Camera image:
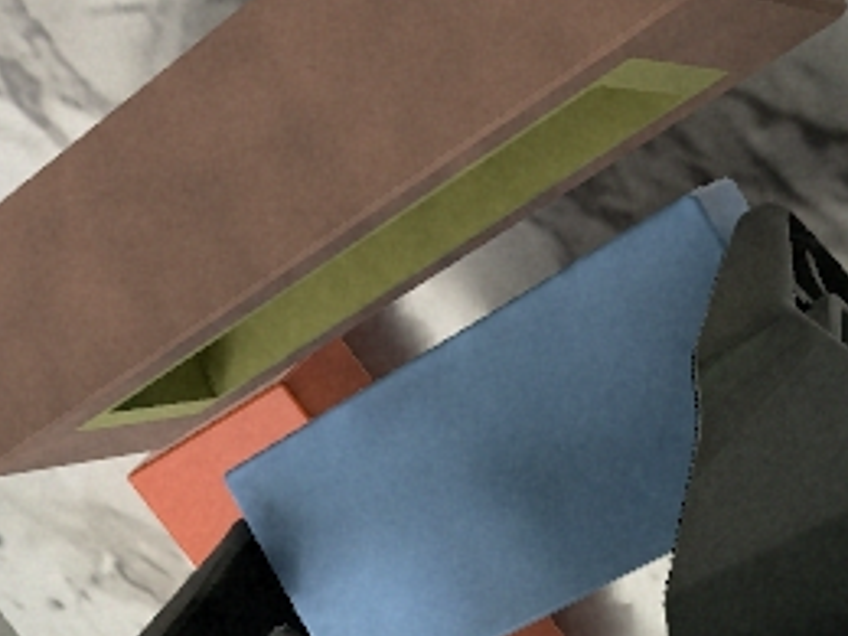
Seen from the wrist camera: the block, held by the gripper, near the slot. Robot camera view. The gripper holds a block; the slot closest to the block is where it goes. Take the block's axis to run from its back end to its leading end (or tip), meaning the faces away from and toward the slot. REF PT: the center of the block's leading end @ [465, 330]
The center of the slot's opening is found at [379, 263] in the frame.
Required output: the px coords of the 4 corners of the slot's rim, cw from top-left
[105, 413], [597, 85], [688, 95], [216, 398]
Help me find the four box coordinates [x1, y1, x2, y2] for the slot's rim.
[105, 85, 688, 413]
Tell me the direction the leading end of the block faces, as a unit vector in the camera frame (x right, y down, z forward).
[-0.50, -0.86, 0.07]
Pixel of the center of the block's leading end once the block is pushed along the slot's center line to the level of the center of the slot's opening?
[448, 290]
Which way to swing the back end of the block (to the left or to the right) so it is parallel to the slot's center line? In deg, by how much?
6° left
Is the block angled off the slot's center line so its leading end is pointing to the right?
No
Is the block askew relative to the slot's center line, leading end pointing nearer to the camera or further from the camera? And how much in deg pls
9° nearer
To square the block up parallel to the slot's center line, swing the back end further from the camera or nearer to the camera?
Nearer
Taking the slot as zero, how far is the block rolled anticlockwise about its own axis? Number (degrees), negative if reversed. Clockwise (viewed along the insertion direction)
-6
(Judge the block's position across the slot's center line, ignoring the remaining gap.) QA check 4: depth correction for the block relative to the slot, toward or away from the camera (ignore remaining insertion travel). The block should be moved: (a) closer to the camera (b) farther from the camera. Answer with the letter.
a
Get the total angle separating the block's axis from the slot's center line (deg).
11
